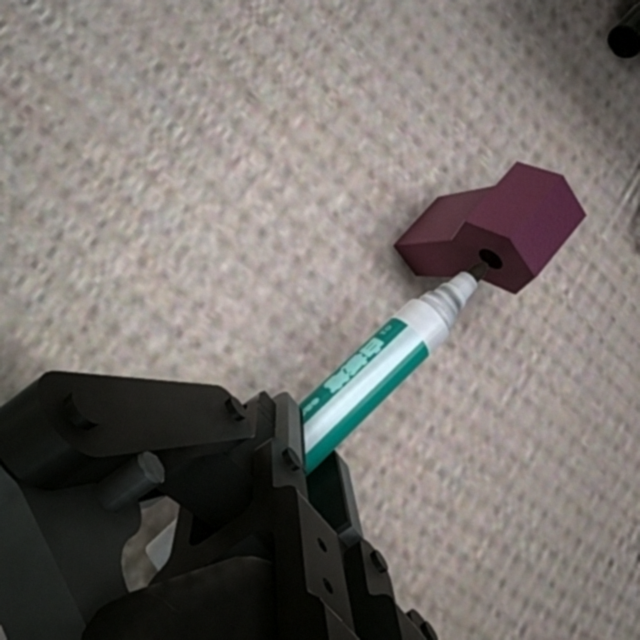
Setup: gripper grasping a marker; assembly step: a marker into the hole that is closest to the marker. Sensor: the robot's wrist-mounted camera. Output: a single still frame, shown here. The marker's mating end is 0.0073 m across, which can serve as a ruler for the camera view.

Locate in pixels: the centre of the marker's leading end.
(485, 263)
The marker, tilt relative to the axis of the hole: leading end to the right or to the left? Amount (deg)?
5 degrees right
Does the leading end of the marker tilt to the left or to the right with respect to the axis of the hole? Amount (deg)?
5 degrees right
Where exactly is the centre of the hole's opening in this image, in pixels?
(490, 259)
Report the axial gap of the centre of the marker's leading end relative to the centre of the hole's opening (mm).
2.7
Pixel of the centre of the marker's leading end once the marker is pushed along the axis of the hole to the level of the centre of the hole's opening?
(490, 258)
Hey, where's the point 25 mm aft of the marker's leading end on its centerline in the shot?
(432, 314)
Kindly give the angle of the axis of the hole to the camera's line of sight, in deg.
60
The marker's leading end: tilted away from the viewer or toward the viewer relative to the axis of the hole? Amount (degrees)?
0 degrees
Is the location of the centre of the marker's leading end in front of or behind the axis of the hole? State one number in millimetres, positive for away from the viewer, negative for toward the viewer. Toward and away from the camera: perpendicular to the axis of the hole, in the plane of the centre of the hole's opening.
-0.5
